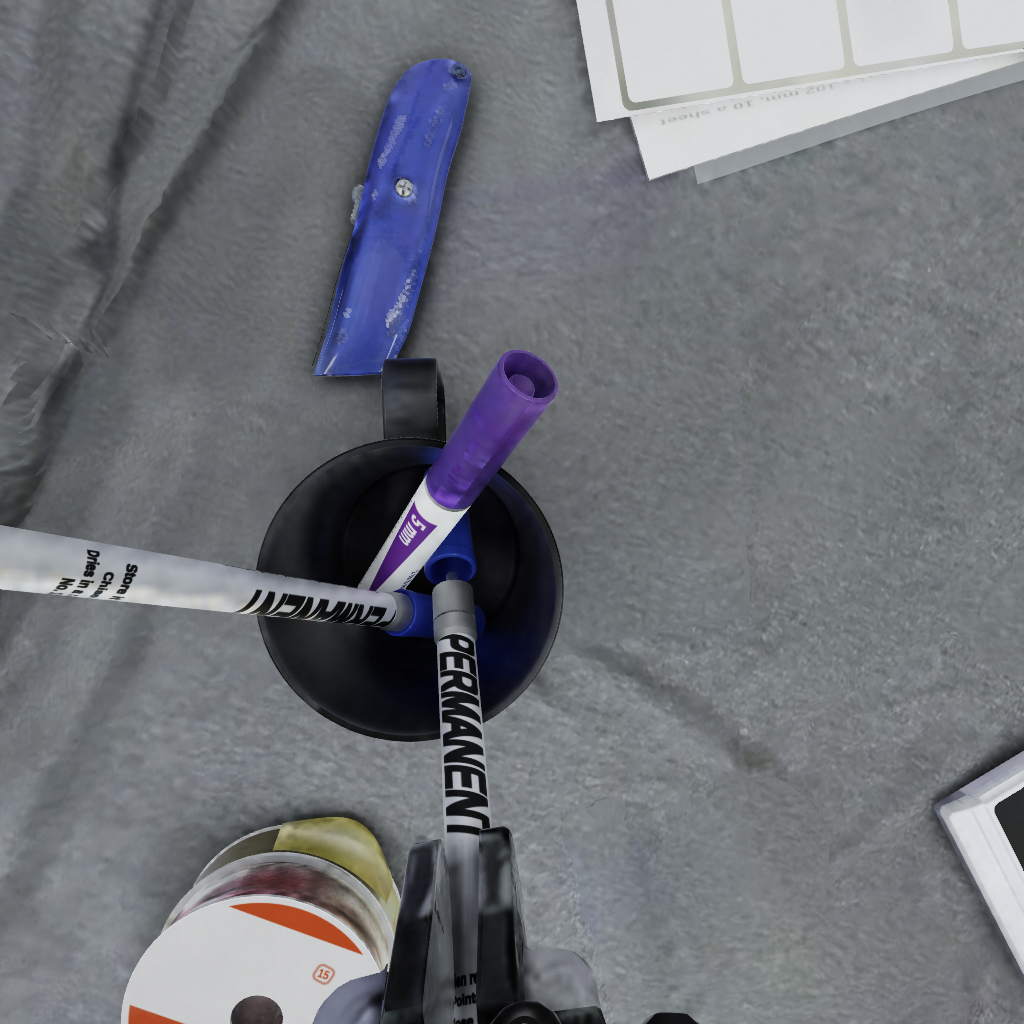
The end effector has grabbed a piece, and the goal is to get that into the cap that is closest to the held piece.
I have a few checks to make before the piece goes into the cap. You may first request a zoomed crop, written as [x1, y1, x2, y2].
[320, 520, 520, 720]
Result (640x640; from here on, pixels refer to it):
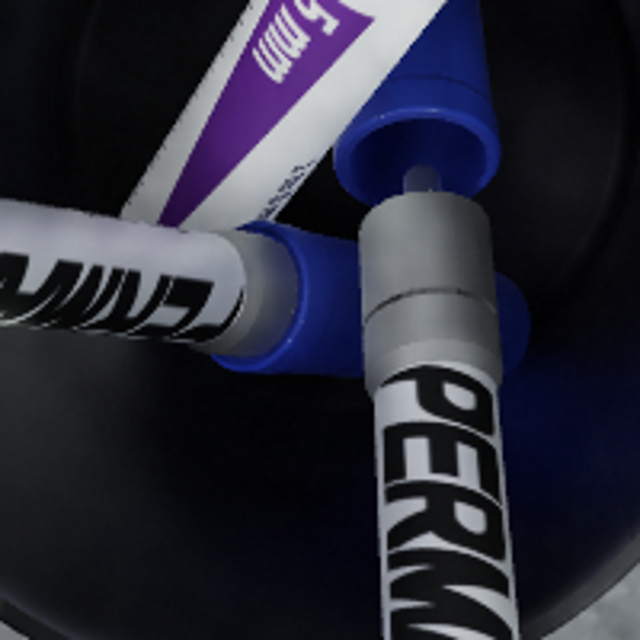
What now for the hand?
It's lined up and straight, so push it straight in.
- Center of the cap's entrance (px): (418, 163)
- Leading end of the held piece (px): (421, 167)
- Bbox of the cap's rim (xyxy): [348, 117, 488, 206]
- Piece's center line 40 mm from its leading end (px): (444, 529)
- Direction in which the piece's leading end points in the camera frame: [-0.12, -0.72, 0.69]
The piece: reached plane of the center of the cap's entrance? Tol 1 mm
Yes
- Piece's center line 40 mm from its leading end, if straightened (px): (448, 525)
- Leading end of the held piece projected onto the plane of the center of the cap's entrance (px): (420, 163)
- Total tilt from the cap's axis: 1 deg
